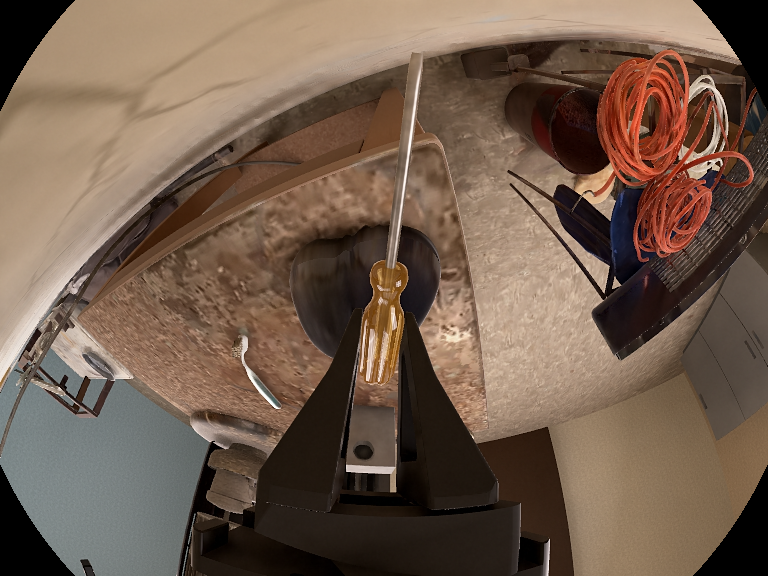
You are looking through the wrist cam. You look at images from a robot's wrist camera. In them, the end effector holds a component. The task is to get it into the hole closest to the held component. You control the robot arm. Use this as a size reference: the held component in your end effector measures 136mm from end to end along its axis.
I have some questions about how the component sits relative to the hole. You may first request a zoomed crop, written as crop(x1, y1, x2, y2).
crop(230, 280, 460, 510)
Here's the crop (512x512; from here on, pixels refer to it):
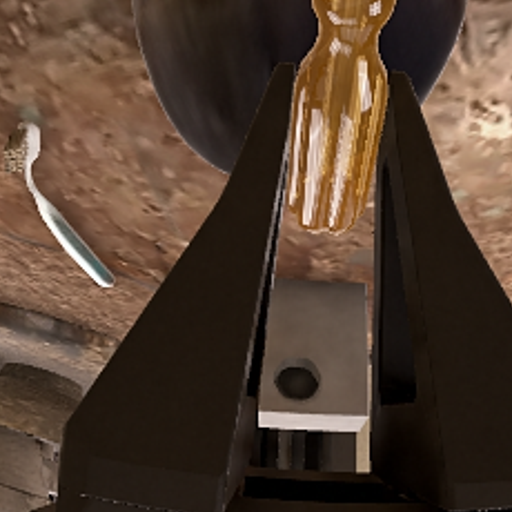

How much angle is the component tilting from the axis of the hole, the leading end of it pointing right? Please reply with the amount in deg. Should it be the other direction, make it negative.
1.1

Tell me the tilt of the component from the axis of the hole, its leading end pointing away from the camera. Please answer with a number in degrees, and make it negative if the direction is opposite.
-4.2

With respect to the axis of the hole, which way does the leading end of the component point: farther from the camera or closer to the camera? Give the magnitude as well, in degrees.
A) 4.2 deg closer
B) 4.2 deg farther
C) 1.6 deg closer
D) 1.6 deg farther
A

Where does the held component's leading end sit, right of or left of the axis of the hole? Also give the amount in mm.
0.0 mm

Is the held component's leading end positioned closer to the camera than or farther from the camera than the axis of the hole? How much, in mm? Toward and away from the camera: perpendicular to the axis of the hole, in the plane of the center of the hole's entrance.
Closer, 1.5 mm

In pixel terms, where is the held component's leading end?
[324, 212]

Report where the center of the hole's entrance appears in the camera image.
[297, 378]

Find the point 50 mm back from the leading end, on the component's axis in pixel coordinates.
[346, 45]

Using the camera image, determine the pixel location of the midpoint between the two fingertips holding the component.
[340, 80]

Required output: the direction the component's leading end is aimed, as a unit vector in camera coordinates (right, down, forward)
[-0.09, 0.79, 0.61]

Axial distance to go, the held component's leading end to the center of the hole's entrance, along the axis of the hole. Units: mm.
Can't tell exactly at this size: roughly 134 to 163 mm. A closer look would settle it.

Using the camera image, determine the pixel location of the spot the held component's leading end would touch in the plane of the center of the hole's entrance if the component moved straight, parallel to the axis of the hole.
[296, 381]

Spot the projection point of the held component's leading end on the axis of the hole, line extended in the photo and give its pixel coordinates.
[325, 207]

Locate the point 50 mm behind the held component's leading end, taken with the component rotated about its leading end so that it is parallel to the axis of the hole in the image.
[349, 60]
